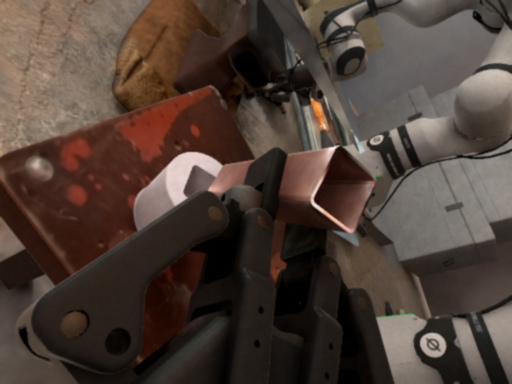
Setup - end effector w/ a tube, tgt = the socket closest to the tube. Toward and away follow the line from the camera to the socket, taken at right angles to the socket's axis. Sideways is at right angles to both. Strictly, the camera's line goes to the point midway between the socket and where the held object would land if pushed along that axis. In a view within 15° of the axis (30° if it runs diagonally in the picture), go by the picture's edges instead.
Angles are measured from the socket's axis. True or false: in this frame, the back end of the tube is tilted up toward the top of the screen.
False
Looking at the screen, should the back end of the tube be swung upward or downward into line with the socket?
upward
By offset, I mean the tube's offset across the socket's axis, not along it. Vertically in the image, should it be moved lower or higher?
Higher
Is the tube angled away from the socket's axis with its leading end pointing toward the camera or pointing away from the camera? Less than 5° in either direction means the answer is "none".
Away
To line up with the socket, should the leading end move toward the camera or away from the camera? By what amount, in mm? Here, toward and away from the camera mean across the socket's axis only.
Toward, 9 mm
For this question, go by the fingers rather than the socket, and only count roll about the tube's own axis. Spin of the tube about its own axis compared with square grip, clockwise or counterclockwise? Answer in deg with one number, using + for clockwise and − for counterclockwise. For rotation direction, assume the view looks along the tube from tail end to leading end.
1
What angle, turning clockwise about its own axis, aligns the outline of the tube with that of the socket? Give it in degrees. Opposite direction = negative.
-3
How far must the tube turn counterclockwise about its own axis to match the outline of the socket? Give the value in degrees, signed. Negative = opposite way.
3
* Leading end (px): (229, 188)
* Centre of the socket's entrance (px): (204, 187)
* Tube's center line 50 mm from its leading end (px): (267, 189)
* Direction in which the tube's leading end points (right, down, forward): [-0.46, -0.01, 0.89]
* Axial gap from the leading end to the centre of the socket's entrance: 9 mm
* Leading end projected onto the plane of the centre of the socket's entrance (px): (222, 194)
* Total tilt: 28°
